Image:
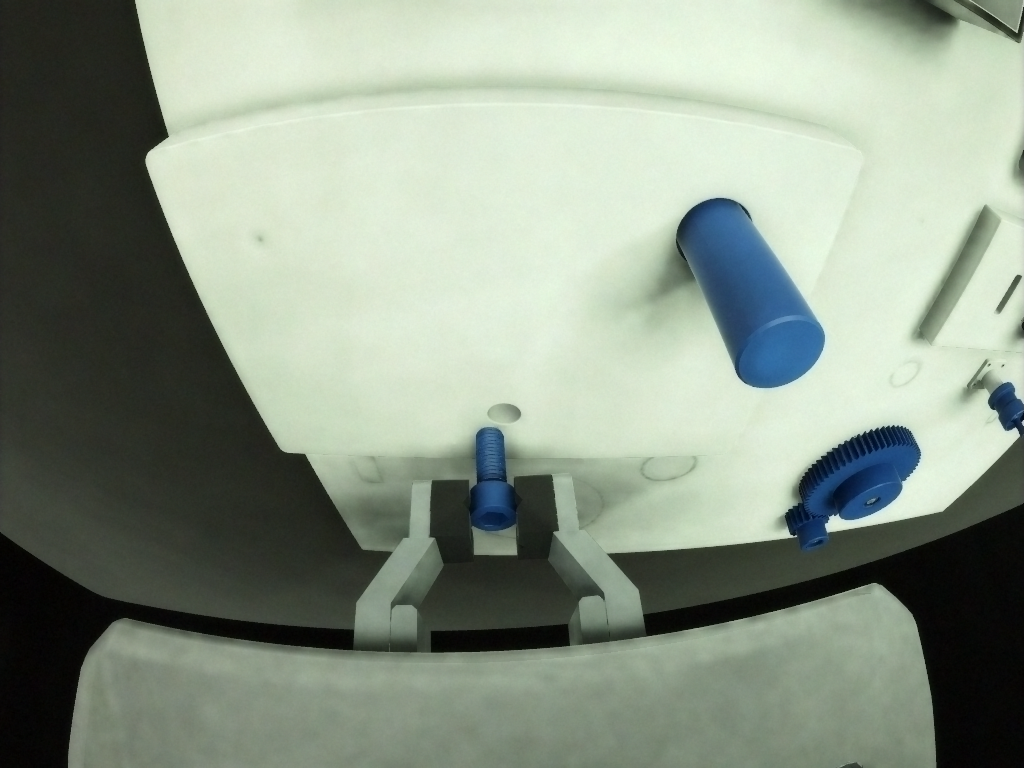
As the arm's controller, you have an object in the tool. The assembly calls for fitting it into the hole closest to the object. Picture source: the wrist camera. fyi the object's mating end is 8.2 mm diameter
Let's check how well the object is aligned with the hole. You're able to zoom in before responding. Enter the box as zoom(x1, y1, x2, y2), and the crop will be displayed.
zoom(370, 360, 560, 550)
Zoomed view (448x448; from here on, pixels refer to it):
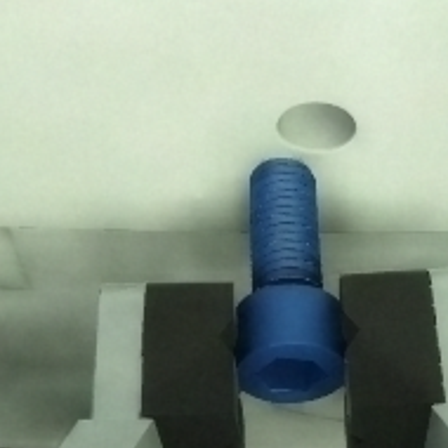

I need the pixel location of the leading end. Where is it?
[282, 179]

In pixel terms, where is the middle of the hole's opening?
[316, 129]

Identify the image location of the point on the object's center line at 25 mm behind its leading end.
[292, 351]

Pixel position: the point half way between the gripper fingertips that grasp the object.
[287, 292]

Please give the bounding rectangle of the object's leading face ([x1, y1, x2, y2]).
[249, 157, 315, 200]

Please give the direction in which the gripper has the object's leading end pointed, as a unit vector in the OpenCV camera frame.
[-0.07, -0.68, 0.73]

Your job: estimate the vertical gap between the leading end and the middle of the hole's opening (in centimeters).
0.1 cm

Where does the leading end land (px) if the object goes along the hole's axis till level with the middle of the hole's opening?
[282, 172]

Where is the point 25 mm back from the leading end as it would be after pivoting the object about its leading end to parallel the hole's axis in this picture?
[276, 360]

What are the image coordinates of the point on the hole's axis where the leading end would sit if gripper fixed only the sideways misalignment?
[316, 136]

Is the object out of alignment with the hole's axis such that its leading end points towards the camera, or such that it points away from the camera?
Away

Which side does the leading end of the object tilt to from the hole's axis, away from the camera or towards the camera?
Away

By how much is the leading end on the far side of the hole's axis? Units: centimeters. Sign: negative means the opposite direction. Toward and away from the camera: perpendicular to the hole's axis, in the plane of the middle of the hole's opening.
0.9

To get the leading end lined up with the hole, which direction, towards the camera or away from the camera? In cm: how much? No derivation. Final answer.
Towards, 0.9 cm

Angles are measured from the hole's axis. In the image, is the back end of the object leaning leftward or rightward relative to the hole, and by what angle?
Rightward, 4°

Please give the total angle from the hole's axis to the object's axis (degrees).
6°
